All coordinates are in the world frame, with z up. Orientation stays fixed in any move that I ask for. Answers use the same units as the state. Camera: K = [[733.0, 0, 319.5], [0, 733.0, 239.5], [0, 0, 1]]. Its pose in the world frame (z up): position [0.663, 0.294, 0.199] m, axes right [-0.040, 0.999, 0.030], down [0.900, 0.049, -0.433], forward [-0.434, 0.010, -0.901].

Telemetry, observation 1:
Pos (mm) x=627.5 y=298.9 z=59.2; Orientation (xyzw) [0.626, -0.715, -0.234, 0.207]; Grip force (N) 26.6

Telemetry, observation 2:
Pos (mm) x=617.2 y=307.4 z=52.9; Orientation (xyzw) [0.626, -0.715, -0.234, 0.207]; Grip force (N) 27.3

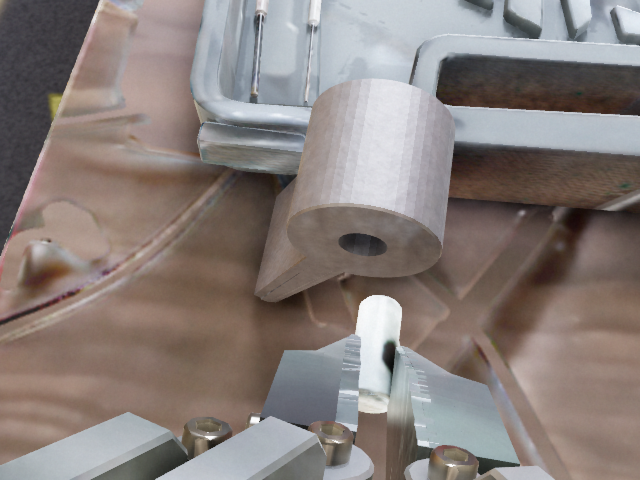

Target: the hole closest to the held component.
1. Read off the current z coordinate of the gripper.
52.9
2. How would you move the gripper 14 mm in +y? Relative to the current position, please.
x=0.0 y=14.0 z=0.0
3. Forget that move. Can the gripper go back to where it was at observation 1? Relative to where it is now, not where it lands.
x=10.3 y=-8.5 z=6.3
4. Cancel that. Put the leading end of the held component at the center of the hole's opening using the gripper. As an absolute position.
x=600.3 y=303.8 z=46.3
